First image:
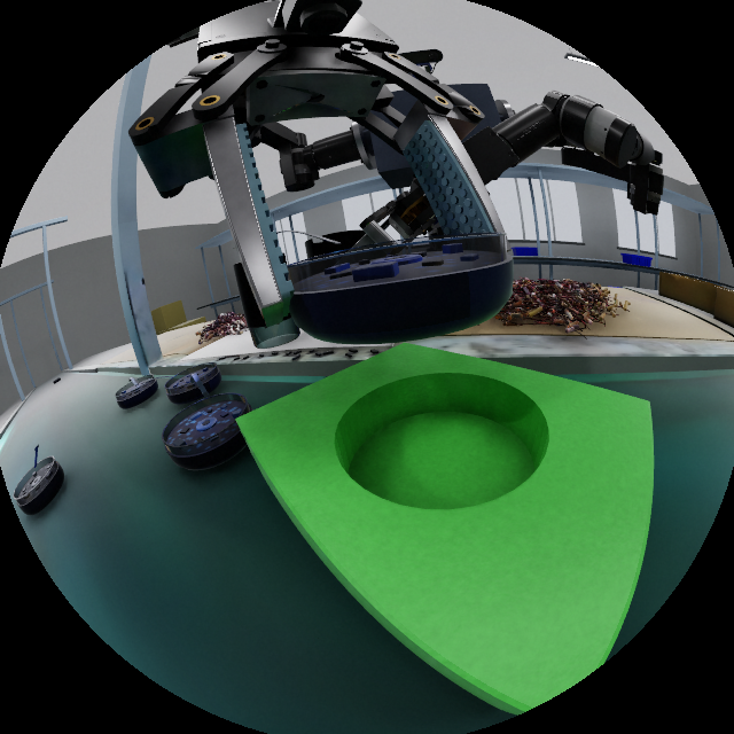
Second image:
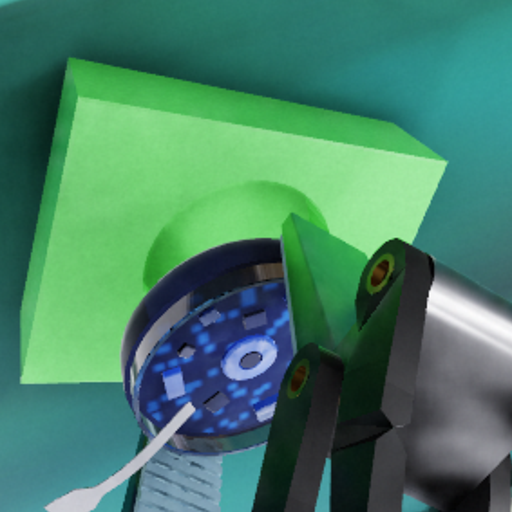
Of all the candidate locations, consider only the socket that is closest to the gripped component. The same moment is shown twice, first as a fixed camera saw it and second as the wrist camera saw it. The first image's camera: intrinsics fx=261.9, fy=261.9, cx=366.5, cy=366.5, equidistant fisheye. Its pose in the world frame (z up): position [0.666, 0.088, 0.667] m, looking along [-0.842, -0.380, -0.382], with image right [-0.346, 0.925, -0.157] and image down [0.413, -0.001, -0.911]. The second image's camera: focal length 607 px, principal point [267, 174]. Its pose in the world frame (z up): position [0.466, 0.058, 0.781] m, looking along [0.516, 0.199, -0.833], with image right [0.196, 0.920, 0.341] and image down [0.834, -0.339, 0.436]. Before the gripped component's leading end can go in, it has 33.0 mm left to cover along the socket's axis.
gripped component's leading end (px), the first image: [403, 308]
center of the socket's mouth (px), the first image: [441, 419]
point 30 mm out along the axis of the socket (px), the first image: [437, 325]
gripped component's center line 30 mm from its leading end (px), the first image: [386, 210]
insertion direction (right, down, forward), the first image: [0.16, 0.91, 0.38]
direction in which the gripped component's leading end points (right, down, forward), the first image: [0.19, 0.87, 0.45]
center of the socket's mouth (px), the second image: [241, 267]
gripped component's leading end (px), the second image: [232, 320]
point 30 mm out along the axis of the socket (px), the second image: [271, 323]
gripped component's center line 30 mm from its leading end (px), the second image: [270, 404]
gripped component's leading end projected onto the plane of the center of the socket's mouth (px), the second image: [203, 256]
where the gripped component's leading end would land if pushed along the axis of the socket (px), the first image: [413, 401]

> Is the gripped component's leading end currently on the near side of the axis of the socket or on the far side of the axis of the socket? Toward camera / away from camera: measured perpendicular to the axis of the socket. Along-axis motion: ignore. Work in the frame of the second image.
near side

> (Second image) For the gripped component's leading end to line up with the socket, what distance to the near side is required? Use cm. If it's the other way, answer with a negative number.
-1.16

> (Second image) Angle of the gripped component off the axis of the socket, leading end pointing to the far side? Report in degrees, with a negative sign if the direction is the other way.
-5
